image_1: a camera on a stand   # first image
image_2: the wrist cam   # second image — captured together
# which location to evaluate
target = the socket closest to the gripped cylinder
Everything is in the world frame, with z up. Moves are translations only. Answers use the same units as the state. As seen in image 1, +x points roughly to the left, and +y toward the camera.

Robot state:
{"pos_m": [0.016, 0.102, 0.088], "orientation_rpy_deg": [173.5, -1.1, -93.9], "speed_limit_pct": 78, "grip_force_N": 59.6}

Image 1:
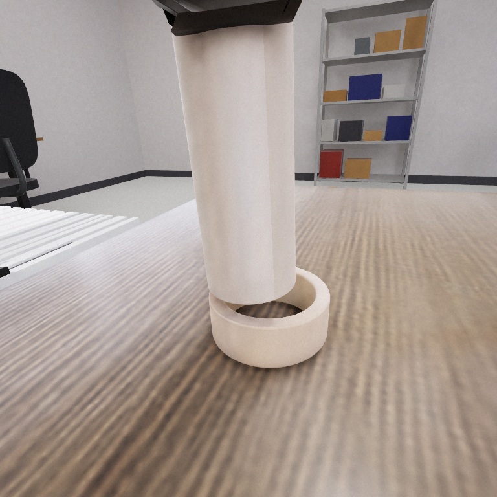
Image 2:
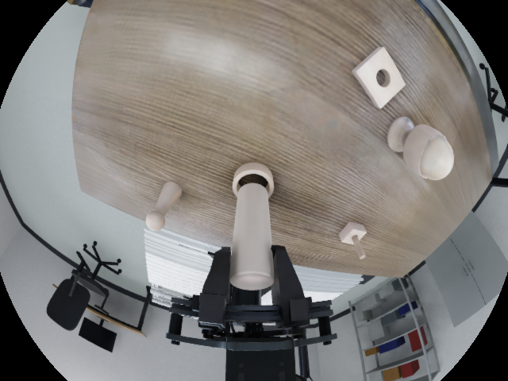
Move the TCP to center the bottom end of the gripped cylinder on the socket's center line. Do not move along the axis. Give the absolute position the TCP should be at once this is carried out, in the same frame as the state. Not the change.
[0.010, 0.102, 0.088]
